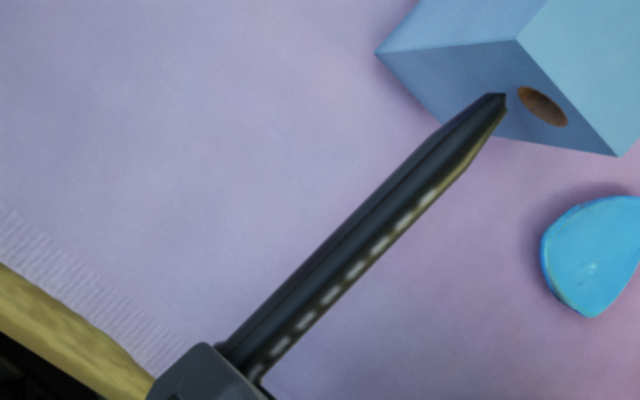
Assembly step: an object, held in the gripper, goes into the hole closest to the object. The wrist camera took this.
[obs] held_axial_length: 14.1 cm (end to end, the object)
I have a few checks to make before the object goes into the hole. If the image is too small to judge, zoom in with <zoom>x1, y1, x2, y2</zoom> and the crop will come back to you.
<zoom>300, 0, 570, 270</zoom>
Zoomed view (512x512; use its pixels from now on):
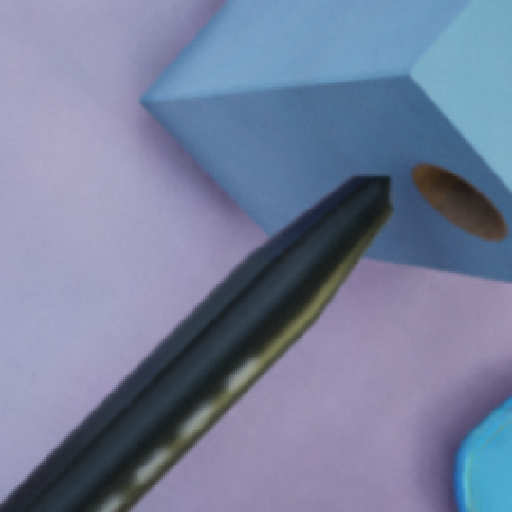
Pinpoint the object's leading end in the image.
[390, 176]
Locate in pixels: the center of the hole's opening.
[458, 202]
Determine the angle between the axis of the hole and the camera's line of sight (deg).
70.5 degrees
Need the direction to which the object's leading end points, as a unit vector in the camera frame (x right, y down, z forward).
[0.70, -0.71, -0.01]
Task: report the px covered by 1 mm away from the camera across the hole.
3.2
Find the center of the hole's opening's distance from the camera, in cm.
14.8 cm
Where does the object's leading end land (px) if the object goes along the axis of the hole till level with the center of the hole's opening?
[412, 151]
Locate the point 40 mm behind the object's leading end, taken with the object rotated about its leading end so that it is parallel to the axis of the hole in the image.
[143, 455]
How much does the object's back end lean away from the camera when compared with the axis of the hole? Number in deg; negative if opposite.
2.3
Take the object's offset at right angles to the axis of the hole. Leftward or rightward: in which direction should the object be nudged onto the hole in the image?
Rightward
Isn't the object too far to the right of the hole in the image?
No
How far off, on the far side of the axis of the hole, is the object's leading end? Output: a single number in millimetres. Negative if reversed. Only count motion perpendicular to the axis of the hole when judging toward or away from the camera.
-3.3
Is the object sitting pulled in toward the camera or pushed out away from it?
Pulled in toward the camera, 3.3 mm.
